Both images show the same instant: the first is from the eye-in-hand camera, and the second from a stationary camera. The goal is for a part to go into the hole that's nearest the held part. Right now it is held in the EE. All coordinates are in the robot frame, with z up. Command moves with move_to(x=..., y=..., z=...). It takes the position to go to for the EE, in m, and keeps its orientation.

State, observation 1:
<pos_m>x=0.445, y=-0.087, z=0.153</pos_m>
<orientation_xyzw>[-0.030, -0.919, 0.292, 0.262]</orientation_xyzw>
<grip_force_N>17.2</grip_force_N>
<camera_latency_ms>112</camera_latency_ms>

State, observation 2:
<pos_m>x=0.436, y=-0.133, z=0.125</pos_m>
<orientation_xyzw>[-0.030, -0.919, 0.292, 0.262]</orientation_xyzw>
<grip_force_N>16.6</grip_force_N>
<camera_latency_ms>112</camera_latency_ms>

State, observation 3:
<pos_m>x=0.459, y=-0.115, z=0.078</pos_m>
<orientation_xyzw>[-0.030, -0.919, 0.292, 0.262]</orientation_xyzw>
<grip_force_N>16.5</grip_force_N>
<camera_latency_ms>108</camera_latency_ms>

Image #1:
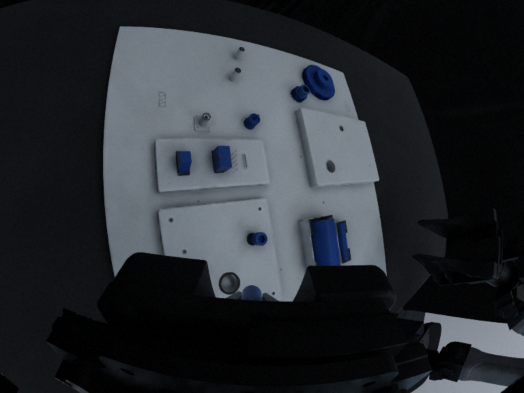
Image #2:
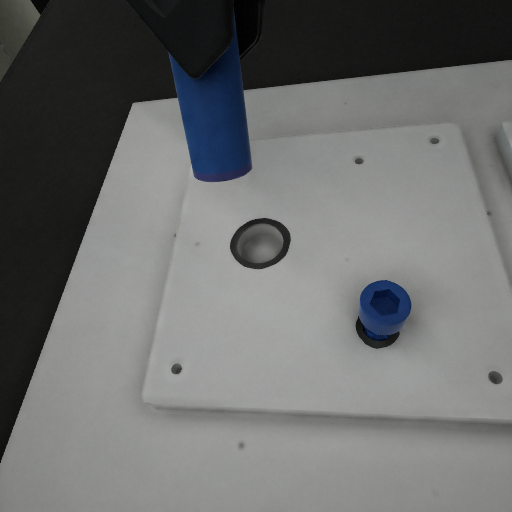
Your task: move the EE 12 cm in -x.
move_to(x=0.339, y=-0.115, z=0.078)
